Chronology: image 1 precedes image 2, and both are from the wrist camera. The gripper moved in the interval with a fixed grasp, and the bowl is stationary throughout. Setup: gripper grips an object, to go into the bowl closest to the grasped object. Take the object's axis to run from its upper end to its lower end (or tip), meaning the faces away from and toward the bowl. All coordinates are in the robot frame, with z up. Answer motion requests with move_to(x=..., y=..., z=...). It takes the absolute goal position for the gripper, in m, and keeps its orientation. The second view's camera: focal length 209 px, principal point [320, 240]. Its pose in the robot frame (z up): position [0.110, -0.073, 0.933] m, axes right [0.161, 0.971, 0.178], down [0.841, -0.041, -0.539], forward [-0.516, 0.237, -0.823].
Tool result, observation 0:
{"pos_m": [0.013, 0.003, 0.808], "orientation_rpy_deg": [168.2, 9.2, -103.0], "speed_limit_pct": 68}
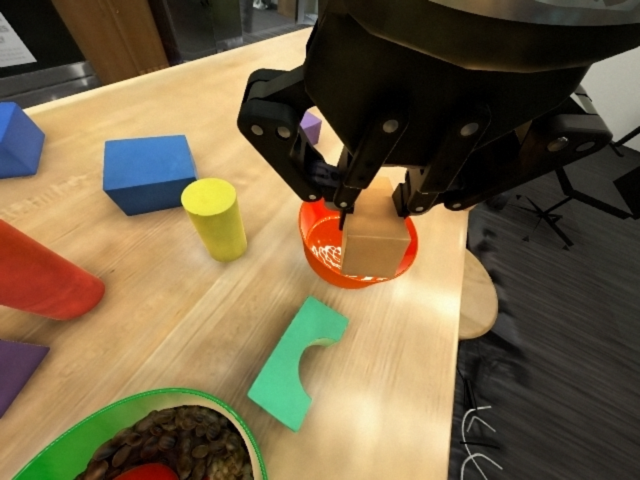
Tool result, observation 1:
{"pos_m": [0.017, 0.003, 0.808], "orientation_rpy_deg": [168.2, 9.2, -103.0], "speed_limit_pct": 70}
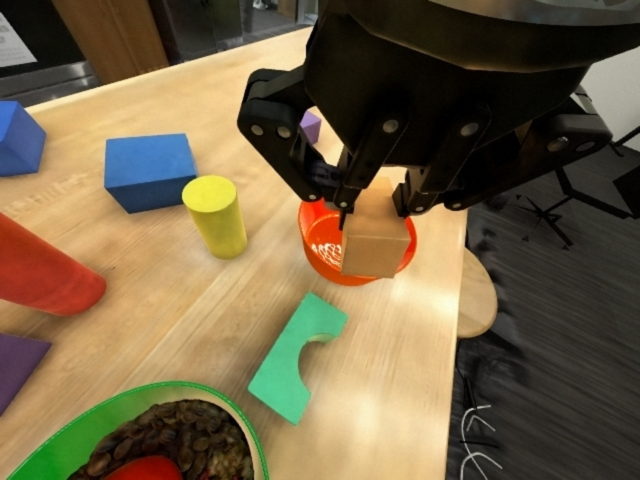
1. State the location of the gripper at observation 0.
[0.013, 0.003, 0.808]
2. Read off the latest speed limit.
70%
